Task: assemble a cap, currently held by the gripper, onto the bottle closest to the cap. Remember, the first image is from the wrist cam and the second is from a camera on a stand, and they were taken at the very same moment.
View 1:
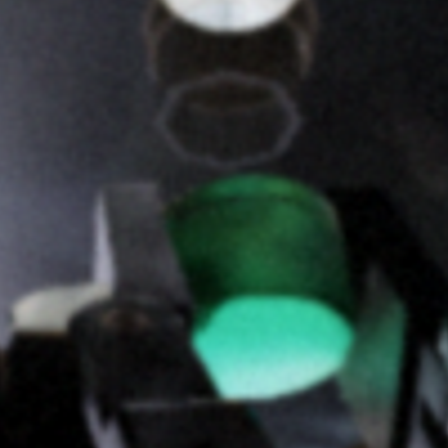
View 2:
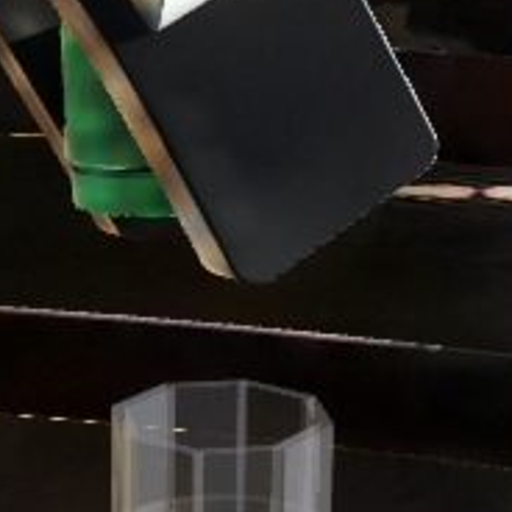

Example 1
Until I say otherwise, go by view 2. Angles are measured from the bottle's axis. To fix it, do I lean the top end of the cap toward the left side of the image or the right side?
Right side

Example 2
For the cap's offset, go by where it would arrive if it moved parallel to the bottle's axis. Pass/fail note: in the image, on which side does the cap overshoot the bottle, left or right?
Left

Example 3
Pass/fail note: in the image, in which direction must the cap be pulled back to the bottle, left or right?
Right

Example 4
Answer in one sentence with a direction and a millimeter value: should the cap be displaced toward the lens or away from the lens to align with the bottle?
It should be displaced 2 mm toward the lens.

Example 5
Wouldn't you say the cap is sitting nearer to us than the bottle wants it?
No

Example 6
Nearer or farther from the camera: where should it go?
nearer

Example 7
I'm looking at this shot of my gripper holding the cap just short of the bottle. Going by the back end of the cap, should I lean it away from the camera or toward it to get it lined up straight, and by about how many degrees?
Toward the camera, 5°
